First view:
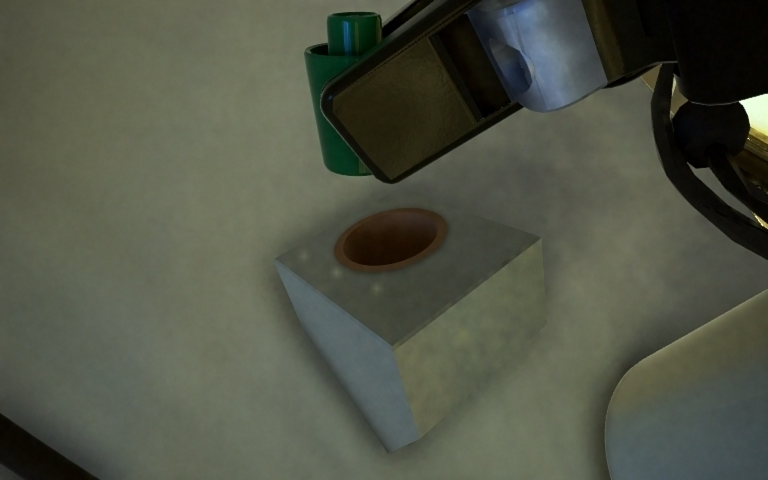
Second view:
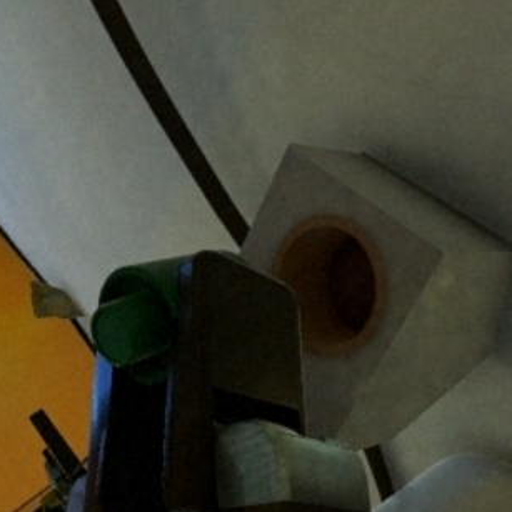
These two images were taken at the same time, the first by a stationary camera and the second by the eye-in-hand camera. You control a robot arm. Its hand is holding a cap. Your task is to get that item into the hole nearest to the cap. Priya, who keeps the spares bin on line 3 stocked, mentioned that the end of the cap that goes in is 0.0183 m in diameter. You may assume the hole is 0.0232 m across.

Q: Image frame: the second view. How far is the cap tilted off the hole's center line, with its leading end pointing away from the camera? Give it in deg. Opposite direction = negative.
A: 3.4

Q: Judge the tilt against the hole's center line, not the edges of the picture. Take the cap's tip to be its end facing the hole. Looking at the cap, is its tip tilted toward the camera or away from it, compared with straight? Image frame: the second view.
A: away

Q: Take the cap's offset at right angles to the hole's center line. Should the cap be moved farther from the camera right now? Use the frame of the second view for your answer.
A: No

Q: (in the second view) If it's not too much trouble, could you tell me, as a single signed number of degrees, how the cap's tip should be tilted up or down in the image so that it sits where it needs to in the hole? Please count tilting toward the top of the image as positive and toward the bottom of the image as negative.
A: -11.6°

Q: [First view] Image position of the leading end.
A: [361, 161]

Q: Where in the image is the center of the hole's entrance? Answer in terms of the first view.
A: [389, 236]

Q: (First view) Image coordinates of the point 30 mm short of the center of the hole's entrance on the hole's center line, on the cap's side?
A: [357, 115]

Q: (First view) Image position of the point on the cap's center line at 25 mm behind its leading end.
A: [354, 30]

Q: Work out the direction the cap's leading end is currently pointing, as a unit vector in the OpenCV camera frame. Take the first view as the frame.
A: [0.02, 0.86, 0.51]

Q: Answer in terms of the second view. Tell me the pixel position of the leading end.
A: [228, 292]

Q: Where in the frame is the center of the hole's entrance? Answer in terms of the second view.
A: [324, 285]

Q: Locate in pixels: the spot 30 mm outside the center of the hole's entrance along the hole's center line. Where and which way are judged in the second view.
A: [212, 293]

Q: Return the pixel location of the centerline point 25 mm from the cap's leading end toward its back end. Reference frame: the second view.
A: [123, 331]

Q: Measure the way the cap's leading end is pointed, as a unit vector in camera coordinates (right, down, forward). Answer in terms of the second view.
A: [0.66, -0.21, 0.72]

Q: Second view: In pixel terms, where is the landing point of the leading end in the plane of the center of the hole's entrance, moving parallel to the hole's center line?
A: [305, 287]

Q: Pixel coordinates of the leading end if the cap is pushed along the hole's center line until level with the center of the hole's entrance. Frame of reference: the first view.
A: [385, 247]
